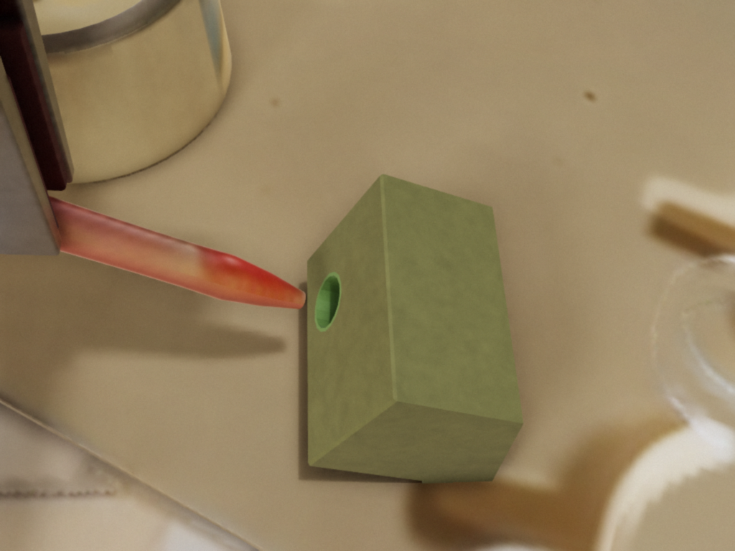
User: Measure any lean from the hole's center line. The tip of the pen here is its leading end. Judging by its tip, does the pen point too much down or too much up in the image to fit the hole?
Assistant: down

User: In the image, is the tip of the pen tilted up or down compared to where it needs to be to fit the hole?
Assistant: down

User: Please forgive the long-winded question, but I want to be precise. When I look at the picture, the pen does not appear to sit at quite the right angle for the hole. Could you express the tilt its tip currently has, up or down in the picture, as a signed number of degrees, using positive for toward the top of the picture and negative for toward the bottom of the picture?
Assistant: -4°

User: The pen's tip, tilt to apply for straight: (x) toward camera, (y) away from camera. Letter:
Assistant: x

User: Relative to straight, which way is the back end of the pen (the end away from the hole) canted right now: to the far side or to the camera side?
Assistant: Camera side

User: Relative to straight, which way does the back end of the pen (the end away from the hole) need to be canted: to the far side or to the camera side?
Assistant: Far side

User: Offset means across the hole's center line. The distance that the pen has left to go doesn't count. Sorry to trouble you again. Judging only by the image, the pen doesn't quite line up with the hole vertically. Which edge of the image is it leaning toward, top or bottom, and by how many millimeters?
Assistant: Bottom, 1.1 mm

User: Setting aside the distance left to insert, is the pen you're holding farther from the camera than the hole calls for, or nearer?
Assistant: Nearer
